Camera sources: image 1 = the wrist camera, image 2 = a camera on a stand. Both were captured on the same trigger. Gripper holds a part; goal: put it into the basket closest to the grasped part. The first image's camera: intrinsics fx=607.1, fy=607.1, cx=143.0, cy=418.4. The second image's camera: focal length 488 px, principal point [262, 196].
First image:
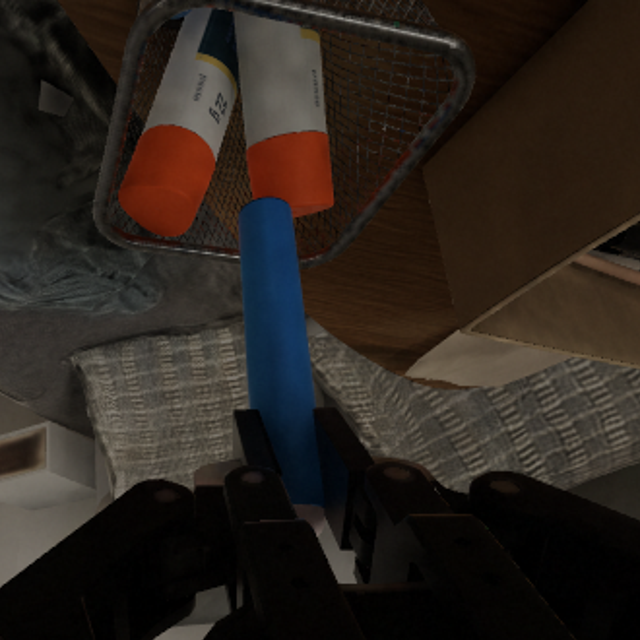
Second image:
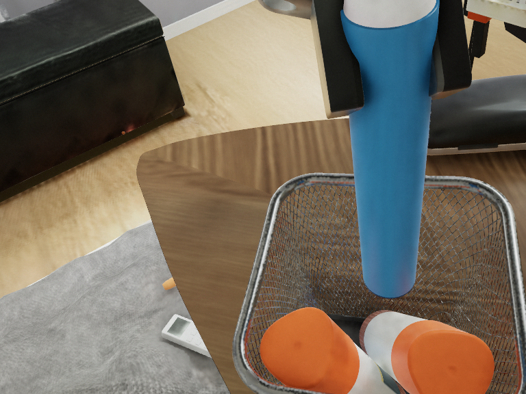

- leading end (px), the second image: [388, 276]
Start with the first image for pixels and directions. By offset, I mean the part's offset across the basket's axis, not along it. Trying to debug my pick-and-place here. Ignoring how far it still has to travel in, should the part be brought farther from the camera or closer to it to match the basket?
Closer
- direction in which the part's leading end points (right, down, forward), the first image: [0.00, -0.92, 0.39]
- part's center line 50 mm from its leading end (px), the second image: [388, 174]
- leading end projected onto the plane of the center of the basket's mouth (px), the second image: [388, 293]
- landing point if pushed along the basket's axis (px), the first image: [261, 186]
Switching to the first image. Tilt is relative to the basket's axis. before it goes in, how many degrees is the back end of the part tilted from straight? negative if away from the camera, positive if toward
+2°
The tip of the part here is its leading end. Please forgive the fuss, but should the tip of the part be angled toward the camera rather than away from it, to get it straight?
Yes
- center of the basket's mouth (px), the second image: [378, 273]
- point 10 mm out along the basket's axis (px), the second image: [378, 258]
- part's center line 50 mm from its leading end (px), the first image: [277, 352]
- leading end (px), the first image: [264, 215]
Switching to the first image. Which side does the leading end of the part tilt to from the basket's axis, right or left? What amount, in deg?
right, 1°
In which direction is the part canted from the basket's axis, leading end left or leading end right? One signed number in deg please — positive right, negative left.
1
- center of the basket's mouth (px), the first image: [259, 166]
